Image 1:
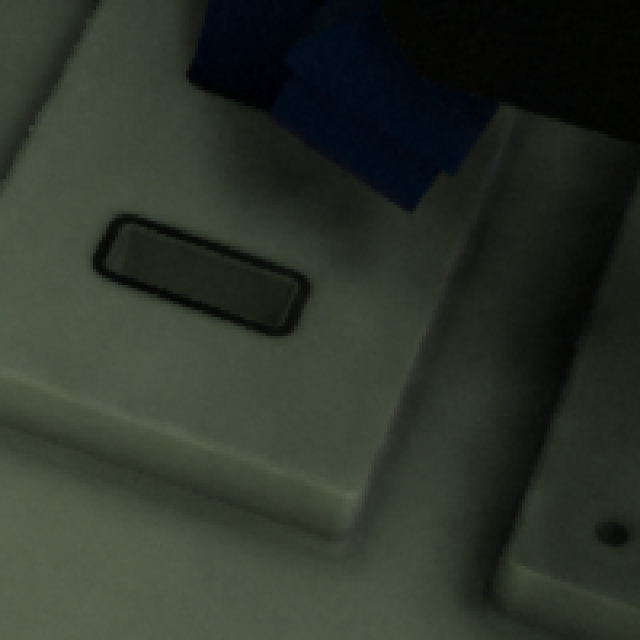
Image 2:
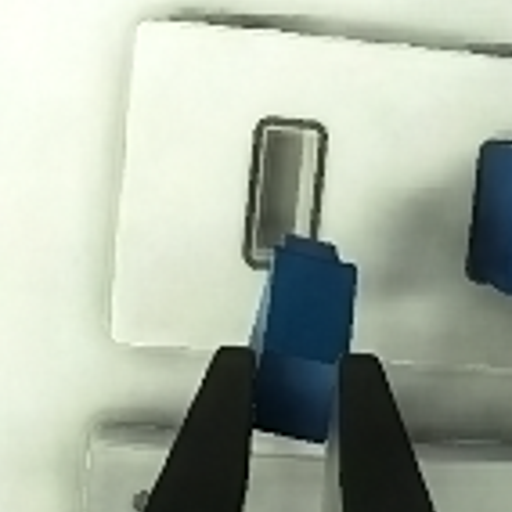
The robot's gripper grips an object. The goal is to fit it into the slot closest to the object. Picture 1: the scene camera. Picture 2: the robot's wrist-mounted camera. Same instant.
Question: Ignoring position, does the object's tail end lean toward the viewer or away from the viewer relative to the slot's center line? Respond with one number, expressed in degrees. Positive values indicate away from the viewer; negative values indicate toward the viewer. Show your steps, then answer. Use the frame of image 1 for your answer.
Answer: If it were straight, the object would be seen about 51° from end-on
It's seen about 44° from end-on
Its tail end leans 51 - 44 = 7° toward the viewer, so its leading end points away from the viewer
Final answer: -7
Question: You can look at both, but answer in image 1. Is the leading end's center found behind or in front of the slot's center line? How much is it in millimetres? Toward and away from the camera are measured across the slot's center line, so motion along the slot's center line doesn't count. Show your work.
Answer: Leading end at (351, 146), slot at (202, 274)
Gap along the axis ≈ 24.8 mm
Pushed straight in, it lands at (302, 317)
Its miss has a component of 14.7 px toward the viewer
Scale that way ≈ 6.13 px/mm
Offset = 14.7 / 6.13 = 2.4 mm
Final answer: 2.4 mm in front
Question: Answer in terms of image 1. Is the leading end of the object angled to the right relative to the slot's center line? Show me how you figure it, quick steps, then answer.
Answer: Leading end at (351, 146)
10 mm back along its center line: (388, 89)
If it were straight, that would be at (372, 74)
The difference has a component of 19.9 px to the right
At about 9.76 px/mm, that's 19.9 / 9.76 = 2.0 mm
Its tail end leans asin(2.0 / 10) = 12° that way, so its leading end points to the left
Final answer: no
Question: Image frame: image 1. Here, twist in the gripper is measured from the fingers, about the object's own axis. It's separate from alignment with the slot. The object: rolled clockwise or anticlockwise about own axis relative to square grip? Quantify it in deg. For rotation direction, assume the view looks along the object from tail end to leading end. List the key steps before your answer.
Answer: Across its leading end, its midline runs from (279, 98) to (423, 195)
Square in the fingers, that would run from (273, 108) to (429, 185)
So it's rolled about 10° clockwise
Final answer: 10° clockwise
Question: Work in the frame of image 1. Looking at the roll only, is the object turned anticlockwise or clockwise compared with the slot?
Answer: clockwise
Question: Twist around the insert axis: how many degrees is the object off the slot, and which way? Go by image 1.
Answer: 8°, clockwise
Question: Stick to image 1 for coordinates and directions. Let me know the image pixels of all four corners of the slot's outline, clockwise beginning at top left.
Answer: (127, 224), (296, 282), (277, 325), (107, 266)
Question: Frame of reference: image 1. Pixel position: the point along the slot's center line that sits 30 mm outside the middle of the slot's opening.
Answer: (256, 65)
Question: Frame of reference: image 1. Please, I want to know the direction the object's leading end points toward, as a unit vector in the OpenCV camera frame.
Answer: [-0.33, 0.53, 0.78]
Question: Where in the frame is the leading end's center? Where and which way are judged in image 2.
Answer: (293, 303)
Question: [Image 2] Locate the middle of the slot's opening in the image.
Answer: (285, 195)
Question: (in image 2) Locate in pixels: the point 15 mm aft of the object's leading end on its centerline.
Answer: (293, 354)
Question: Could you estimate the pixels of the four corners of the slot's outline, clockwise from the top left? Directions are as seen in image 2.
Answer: (266, 128), (316, 133), (303, 260), (254, 256)
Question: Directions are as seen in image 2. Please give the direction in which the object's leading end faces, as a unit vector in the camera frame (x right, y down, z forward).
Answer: [0.07, -0.25, 0.96]
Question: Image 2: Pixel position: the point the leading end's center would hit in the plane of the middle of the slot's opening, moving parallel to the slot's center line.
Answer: (270, 272)
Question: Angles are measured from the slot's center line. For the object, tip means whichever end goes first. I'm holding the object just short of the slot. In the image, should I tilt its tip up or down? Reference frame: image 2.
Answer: Down
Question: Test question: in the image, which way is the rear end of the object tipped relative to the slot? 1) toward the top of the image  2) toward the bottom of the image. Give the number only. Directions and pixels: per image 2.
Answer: 2
